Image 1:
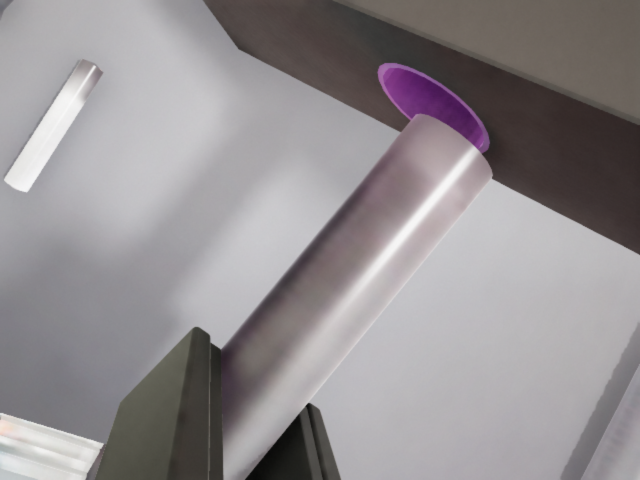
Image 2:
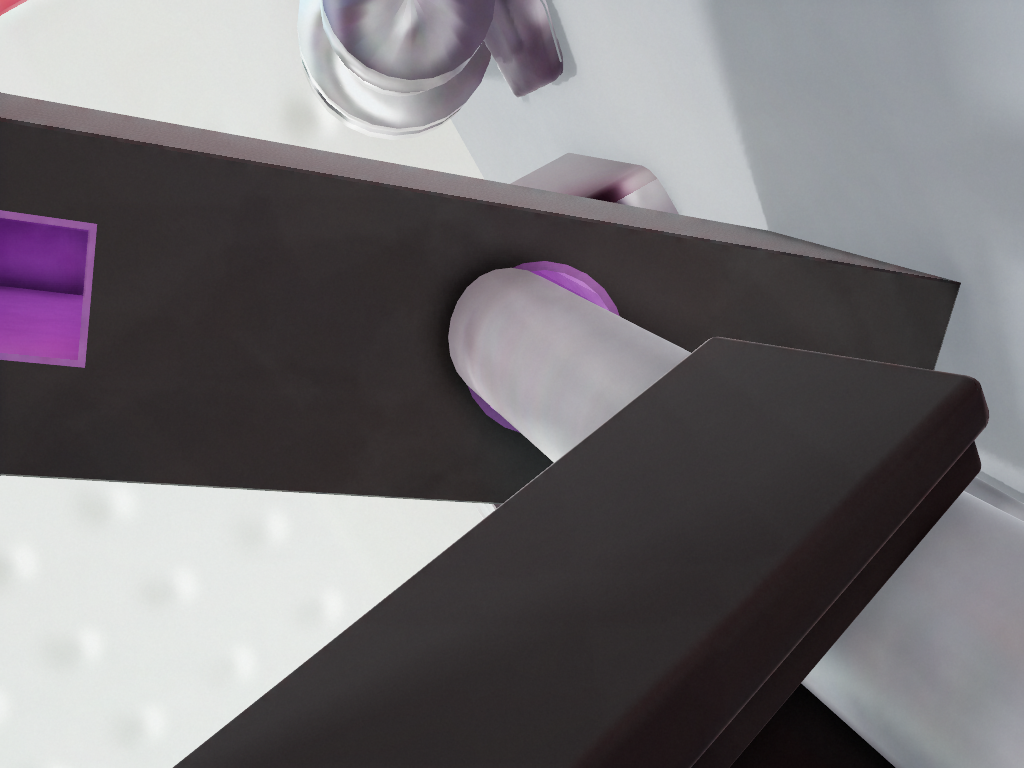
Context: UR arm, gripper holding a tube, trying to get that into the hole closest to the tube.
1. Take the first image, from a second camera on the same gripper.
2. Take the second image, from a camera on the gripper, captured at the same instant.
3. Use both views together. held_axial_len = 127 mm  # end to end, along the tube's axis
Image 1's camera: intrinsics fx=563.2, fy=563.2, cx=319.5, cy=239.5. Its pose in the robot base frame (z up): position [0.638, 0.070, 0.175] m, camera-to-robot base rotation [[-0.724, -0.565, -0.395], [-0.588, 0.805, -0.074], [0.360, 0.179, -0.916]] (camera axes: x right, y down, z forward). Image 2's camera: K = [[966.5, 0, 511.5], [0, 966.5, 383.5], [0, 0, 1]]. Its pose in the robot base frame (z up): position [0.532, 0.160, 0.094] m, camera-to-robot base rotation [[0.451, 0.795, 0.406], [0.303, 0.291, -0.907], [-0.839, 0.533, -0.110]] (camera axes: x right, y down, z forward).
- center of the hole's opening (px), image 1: (432, 110)
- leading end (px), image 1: (456, 142)
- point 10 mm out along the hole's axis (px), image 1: (404, 148)
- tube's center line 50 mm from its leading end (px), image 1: (301, 330)
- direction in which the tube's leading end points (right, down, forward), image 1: [0.64, -0.77, 0.04]
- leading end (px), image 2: (508, 333)
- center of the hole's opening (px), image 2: (546, 351)
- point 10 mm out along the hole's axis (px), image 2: (569, 369)
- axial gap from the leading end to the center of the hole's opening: 2.9 mm
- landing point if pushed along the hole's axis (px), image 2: (502, 328)
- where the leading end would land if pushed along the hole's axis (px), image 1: (464, 131)
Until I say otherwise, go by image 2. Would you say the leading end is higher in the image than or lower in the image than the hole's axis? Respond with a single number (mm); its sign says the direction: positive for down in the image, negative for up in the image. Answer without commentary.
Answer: -4.1
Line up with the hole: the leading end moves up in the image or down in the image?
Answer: down
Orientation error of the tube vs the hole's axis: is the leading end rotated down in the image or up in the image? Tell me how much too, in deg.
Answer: up, 1°
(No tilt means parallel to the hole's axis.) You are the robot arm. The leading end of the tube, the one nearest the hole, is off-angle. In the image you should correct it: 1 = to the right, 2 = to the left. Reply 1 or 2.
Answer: 1
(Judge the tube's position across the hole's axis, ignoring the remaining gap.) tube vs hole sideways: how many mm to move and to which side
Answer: 7.0 mm, right
